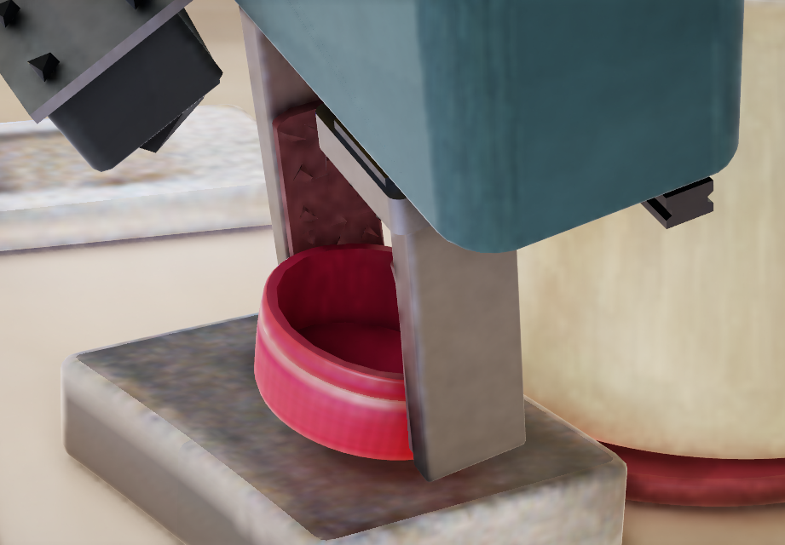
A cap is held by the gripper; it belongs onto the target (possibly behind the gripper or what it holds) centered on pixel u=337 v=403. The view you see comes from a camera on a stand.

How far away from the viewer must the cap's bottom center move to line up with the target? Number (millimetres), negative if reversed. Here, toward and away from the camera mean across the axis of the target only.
+12
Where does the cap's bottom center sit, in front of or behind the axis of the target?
in front
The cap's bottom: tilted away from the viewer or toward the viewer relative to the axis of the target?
away
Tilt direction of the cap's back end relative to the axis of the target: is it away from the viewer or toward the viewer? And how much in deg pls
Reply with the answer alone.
toward, 10.4 degrees
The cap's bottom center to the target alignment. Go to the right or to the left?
left
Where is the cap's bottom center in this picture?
(368, 394)
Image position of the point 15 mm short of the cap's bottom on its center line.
(385, 320)
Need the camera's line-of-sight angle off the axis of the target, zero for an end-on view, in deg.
65.9 degrees
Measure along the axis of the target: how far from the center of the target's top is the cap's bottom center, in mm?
7 mm
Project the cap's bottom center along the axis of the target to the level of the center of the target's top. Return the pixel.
(366, 433)
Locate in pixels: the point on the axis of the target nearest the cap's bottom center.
(338, 365)
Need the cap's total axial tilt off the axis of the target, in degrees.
13.6 degrees
